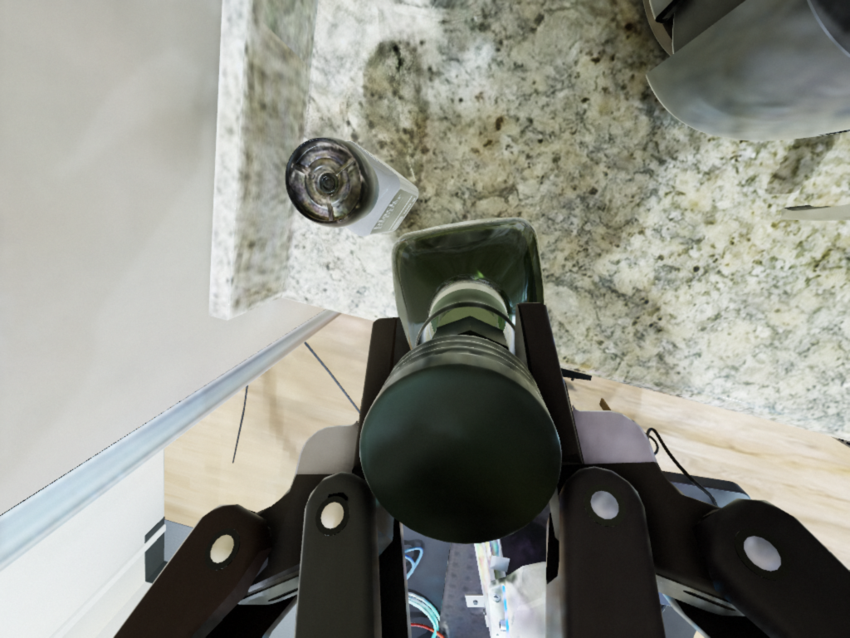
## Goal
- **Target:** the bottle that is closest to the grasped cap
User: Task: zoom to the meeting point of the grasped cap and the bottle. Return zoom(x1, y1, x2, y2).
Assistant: zoom(330, 280, 630, 580)
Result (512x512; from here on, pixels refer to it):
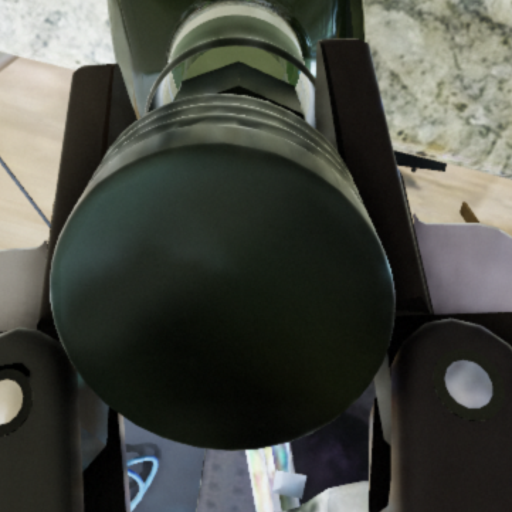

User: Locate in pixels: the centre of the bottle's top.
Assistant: (234, 169)

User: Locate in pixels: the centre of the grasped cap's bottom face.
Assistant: (221, 220)

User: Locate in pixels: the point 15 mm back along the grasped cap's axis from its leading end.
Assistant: (216, 297)

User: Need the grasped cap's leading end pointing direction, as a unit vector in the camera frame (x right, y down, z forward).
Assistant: [0.12, -0.23, 0.97]

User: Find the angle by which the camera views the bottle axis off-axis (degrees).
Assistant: 25 degrees

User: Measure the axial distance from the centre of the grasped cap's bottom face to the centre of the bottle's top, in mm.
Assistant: 19.7 mm

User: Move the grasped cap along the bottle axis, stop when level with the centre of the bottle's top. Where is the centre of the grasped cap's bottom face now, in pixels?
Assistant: (224, 151)

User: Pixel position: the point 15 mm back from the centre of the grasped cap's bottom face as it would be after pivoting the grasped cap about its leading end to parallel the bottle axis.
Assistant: (217, 303)

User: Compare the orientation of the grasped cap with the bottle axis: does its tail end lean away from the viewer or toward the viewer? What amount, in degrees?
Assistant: Toward, 3 degrees

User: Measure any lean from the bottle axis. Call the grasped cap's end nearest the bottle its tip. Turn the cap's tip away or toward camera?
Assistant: toward

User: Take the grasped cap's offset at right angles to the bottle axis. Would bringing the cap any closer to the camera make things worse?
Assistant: Yes

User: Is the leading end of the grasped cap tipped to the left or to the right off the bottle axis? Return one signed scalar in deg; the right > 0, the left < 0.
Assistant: 0

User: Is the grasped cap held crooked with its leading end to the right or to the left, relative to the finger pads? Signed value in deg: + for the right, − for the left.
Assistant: 1
